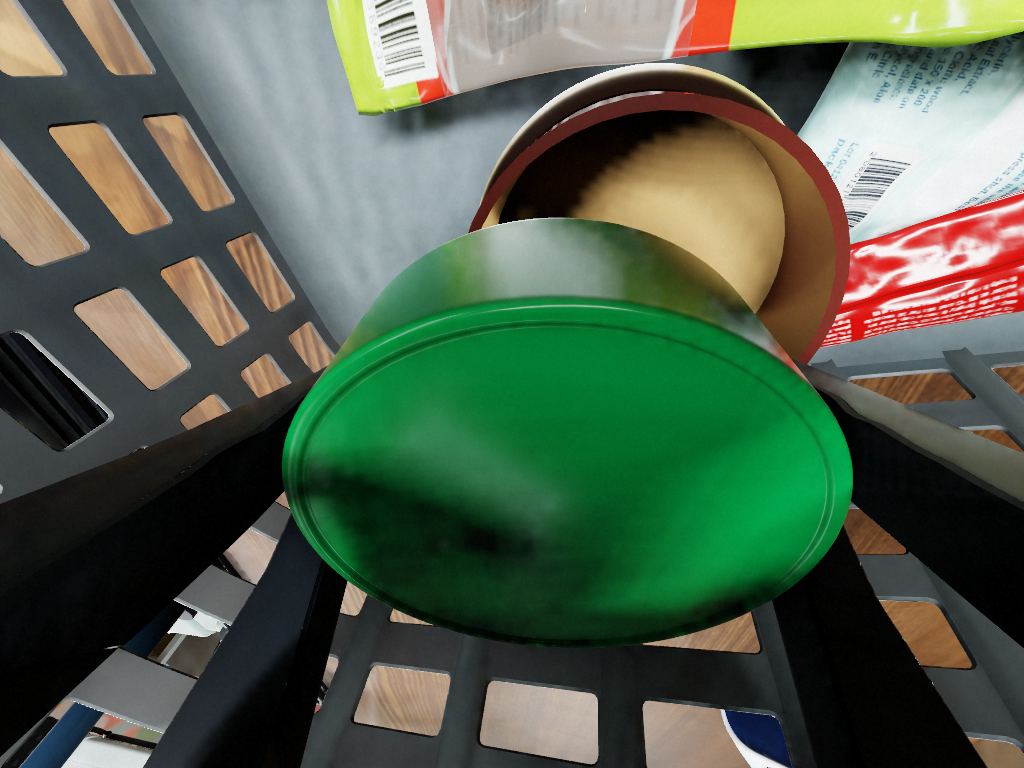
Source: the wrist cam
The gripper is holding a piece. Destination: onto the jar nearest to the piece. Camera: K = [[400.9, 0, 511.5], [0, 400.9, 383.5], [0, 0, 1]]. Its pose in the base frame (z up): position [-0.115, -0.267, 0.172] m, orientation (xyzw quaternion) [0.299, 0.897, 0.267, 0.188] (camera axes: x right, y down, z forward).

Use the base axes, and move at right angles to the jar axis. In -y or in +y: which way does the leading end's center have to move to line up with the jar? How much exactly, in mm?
-y, 4.0 mm

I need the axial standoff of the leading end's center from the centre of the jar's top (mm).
12.8 mm

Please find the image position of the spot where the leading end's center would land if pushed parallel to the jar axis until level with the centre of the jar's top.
[556, 380]

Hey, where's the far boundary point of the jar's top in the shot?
[618, 444]

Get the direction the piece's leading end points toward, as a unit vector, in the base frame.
[0.08, -0.07, -0.99]

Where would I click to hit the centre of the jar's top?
[632, 315]

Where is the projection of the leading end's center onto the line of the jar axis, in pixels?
[637, 357]

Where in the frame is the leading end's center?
[549, 426]

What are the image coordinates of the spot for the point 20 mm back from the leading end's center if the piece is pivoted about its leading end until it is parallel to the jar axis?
[532, 533]

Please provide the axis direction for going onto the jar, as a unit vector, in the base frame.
[0.00, 0.00, -1.00]

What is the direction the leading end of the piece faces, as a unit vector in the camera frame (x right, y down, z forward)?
[0.07, -0.60, 0.79]

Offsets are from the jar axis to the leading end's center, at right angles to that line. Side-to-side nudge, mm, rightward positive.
12.6 mm

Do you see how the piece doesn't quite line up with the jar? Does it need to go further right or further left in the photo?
It needs to go further right.

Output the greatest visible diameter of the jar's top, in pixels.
399 px

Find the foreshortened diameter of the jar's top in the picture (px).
342 px

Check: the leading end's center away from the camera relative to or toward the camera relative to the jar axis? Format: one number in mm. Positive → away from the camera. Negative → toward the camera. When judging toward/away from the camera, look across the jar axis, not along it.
13.9

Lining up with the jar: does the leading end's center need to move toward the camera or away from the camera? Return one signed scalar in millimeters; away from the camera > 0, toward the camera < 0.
-13.9

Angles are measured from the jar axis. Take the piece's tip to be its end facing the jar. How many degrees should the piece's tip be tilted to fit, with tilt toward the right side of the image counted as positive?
6°

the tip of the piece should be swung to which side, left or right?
right

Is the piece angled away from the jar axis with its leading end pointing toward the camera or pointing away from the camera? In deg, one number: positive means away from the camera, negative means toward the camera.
-1
